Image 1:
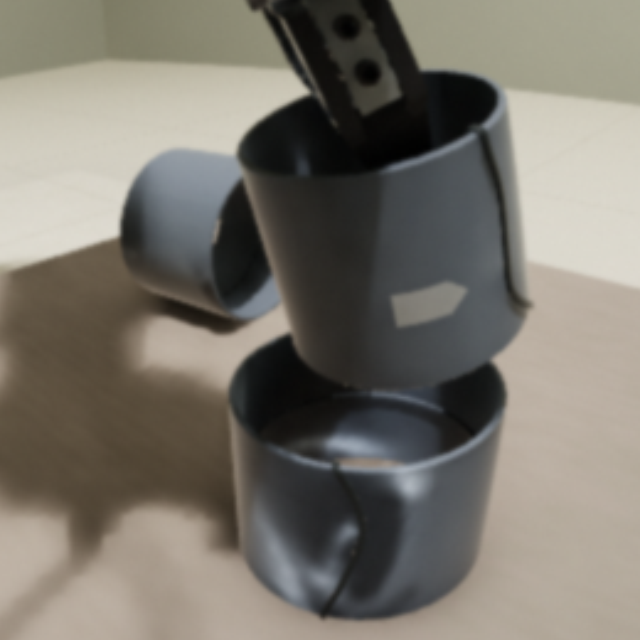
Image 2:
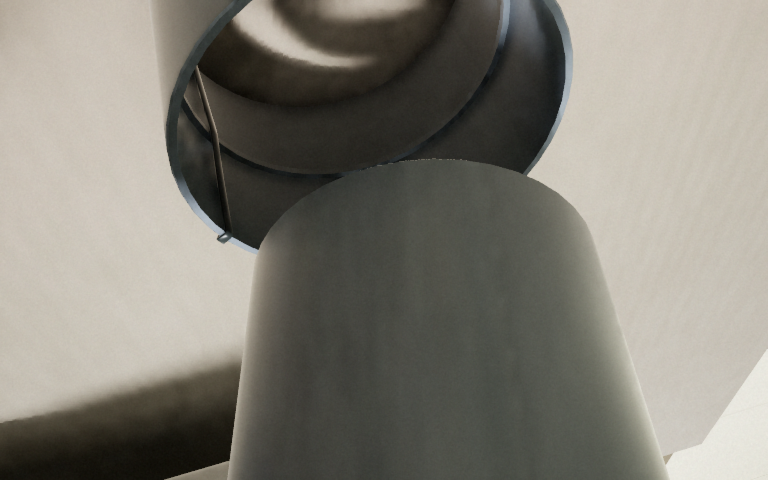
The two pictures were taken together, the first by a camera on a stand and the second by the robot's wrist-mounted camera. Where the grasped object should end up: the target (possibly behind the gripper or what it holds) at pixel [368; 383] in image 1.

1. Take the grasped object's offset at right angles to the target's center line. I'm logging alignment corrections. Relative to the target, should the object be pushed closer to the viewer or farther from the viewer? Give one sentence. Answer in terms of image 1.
It should be pushed farther from the viewer.
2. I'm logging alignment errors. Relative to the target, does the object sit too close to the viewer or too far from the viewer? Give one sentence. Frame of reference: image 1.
It sits too close to the viewer.
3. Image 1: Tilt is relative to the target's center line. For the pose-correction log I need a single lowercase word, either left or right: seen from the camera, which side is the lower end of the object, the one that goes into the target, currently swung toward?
right
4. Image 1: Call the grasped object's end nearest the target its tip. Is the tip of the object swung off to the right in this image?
Yes.
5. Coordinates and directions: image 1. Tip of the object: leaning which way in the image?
Right
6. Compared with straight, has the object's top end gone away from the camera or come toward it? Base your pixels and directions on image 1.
Toward
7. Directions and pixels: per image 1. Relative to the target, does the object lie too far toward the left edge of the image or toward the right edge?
It lies too far toward the right edge.
